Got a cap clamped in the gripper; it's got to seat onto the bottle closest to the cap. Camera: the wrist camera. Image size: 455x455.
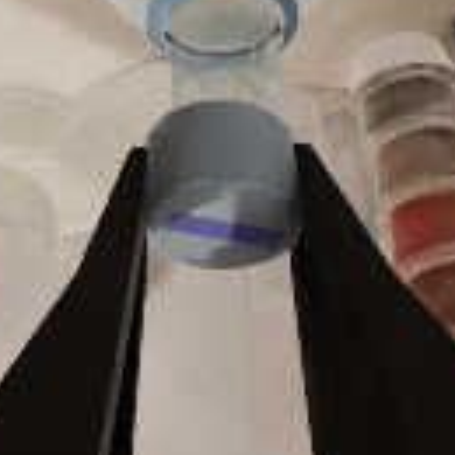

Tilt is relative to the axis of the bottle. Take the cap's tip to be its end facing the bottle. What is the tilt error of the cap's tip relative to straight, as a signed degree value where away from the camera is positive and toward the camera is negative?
+8°

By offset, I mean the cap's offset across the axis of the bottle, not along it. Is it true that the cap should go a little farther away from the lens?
No

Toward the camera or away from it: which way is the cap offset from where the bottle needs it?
Away

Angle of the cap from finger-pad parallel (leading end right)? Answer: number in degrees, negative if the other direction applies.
0
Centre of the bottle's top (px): (226, 96)
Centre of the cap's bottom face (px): (219, 150)
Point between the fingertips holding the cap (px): (218, 164)
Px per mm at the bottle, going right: 5.2
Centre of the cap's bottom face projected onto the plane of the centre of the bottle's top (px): (217, 113)
